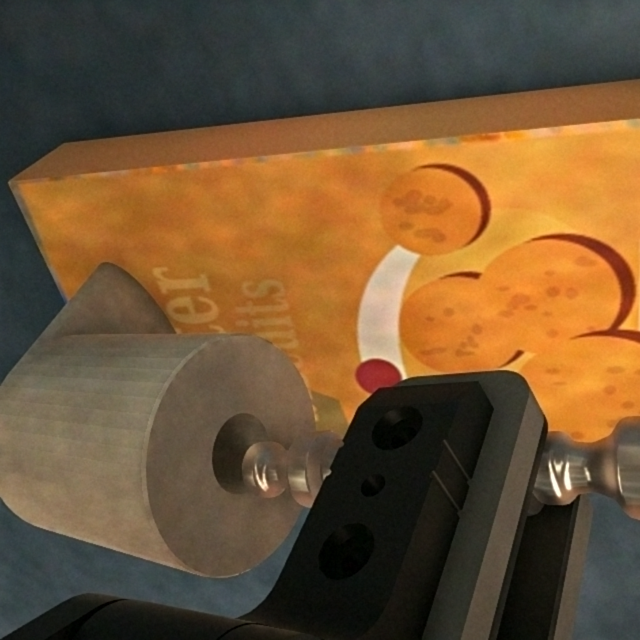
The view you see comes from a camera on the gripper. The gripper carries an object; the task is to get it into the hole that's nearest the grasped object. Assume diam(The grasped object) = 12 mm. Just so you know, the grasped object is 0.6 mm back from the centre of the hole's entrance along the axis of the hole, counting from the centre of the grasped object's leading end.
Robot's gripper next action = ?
Tilt the object's rear end 6.4° down in the image, pivoting on its leading end. Move the object 2.3 mm up in the image and 3.3 mm closer to the camera. Then push it straight in.
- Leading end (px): [255, 469]
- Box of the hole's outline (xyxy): [212, 413, 269, 494]
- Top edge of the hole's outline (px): [248, 413]
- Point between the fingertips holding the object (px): [477, 477]
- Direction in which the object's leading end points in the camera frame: [-0.78, 0.13, 0.61]
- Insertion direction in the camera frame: [-0.78, 0.02, 0.63]
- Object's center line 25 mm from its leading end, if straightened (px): [377, 488]
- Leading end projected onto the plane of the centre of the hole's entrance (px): [253, 469]
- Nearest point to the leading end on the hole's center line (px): [244, 453]
